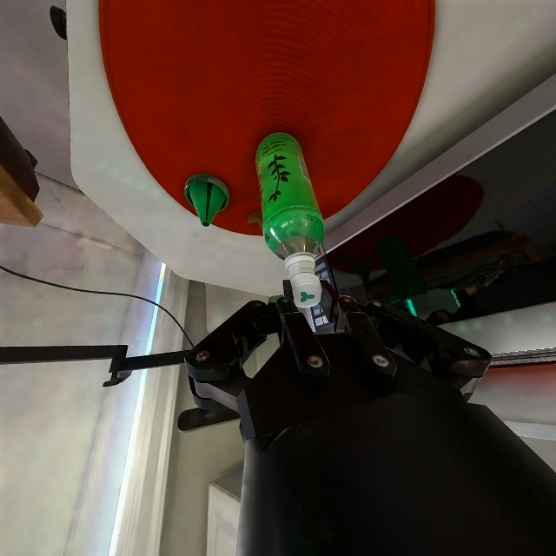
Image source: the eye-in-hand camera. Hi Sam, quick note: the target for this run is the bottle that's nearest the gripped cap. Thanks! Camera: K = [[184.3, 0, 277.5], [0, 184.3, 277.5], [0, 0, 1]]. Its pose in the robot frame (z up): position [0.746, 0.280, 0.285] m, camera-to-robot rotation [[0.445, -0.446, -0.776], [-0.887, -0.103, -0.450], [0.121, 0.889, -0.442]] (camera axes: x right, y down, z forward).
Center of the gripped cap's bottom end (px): (304, 285)
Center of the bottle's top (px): (302, 278)
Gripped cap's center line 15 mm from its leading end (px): (306, 295)
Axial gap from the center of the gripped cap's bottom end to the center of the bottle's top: 8.2 mm
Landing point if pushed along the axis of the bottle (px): (302, 277)
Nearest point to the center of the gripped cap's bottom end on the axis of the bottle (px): (304, 285)

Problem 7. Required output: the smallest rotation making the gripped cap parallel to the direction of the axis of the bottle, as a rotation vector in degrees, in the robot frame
[16, -21, 0]

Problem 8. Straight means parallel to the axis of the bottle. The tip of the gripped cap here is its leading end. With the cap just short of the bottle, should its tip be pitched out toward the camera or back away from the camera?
Out toward the camera

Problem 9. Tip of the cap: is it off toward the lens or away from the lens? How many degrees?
Away from the lens, 27°

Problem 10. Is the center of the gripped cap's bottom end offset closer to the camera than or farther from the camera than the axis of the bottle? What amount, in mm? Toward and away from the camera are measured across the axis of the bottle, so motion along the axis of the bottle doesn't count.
Can't tell exactly from this view: probably between 11.0 mm closer and 0.0 mm. A closer look or another angle would help.

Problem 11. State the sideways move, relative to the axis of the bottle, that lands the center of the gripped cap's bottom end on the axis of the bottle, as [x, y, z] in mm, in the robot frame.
[-1.3, -1.2, 0.0]

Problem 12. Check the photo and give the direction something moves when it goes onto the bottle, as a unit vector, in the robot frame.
[0.00, 0.00, -1.00]
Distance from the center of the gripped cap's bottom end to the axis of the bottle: 1.8 mm
